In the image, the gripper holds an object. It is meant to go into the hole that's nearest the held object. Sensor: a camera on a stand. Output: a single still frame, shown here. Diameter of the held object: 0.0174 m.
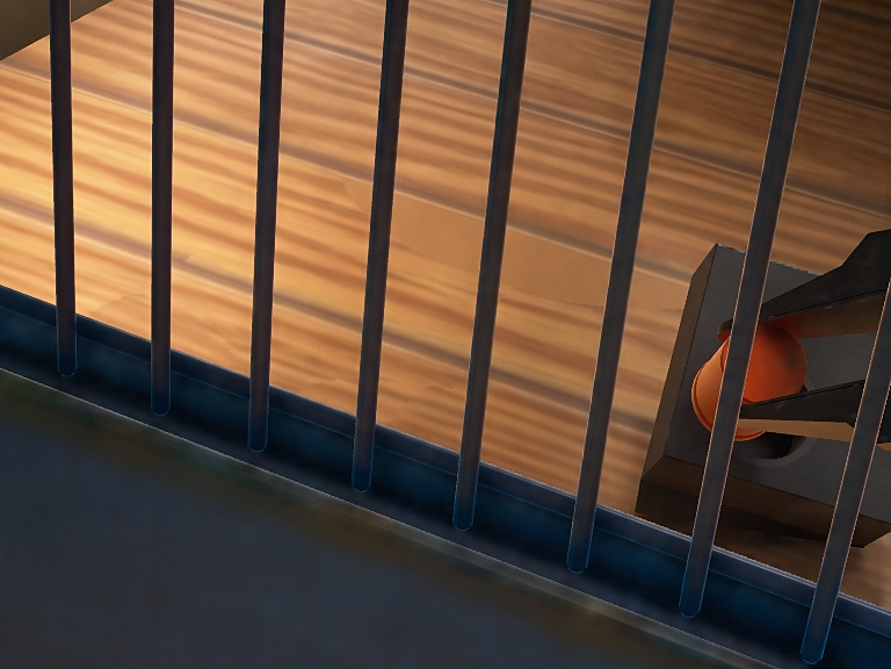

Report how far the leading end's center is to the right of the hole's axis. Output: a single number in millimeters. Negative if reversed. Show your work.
Leading end at (735, 398), hole at (765, 410)
Gap along the axis ≈ 5.3 mm
Pushed straight in, it lands at (728, 405)
Its miss has a component of 37.1 px to the left
Scale that way ≈ 4.93 px/mm
Offset = 37.1 / 4.93 = 7.5 mm
=> -7.5

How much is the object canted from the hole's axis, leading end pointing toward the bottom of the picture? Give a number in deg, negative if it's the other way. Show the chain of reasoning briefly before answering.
Leading end at (735, 398)
20 mm back along its center line: (759, 369)
If it were straight, that would be at (762, 370)
The difference has a component of 1.2 px toward the top of the picture
At about 5.21 px/mm, that's 1.2 / 5.21 = 0.2 mm
Its rear end leans asin(0.2 / 20) = 1° that way, so its leading end points toward the bottom of the picture
=> 1

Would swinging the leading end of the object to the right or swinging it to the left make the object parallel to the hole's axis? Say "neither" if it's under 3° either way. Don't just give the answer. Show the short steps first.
Leading end at (735, 398)
20 mm back along its center line: (759, 369)
If it were straight, that would be at (762, 370)
The difference has a component of 2.7 px to the left
At about 5.27 px/mm, that's 2.7 / 5.27 = 0.5 mm
Its rear end leans asin(0.5 / 20) = 1° that way, so its leading end points to the right
=> neither

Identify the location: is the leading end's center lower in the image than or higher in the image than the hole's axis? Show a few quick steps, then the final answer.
Leading end at (735, 398), hole at (765, 410)
Gap along the axis ≈ 5.3 mm
Pushed straight in, it lands at (728, 405)
Its miss has a component of 4.4 px toward the top of the picture
Scale that way ≈ 4.89 px/mm
Offset = 4.4 / 4.89 = 0.9 mm
=> Higher

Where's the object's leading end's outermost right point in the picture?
(779, 399)

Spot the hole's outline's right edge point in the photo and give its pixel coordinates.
(814, 411)

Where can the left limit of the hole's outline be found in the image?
(716, 409)

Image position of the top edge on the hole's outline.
(763, 362)

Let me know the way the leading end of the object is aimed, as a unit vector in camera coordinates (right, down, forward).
[-0.08, 0.30, 0.95]

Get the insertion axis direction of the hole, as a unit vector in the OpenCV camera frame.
[-0.11, 0.29, 0.95]
